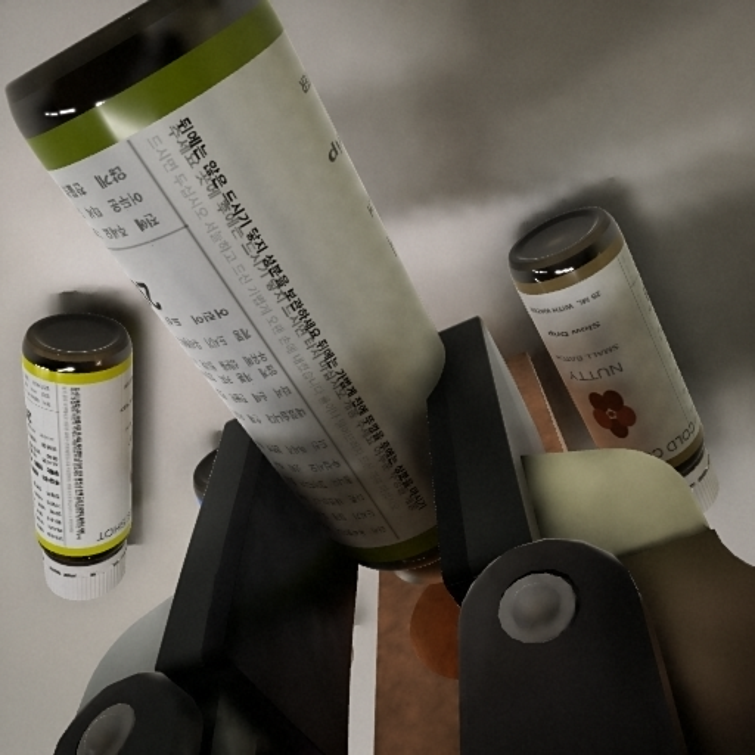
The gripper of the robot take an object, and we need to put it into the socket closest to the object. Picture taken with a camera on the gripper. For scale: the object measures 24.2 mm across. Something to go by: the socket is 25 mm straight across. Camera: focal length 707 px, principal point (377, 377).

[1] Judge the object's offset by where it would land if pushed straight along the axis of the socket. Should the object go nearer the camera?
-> No
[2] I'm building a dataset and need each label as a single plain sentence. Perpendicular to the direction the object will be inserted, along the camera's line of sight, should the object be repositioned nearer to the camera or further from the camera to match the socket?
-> It should be repositioned further from the camera.
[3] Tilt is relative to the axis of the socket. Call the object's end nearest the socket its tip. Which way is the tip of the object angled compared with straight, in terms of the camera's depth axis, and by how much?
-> Away from the camera, 6.8°
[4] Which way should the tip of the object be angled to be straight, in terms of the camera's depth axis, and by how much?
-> Toward the camera, 6.8°
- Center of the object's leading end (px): (438, 533)
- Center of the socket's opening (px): (481, 609)
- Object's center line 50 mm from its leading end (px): (243, 222)
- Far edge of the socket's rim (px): (455, 563)
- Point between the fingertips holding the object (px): (387, 426)
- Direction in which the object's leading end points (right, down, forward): [0.43, 0.73, 0.53]
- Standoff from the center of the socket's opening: 23 mm
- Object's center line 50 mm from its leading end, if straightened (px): (255, 200)
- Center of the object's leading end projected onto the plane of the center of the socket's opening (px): (499, 643)
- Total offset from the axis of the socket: 8 mm
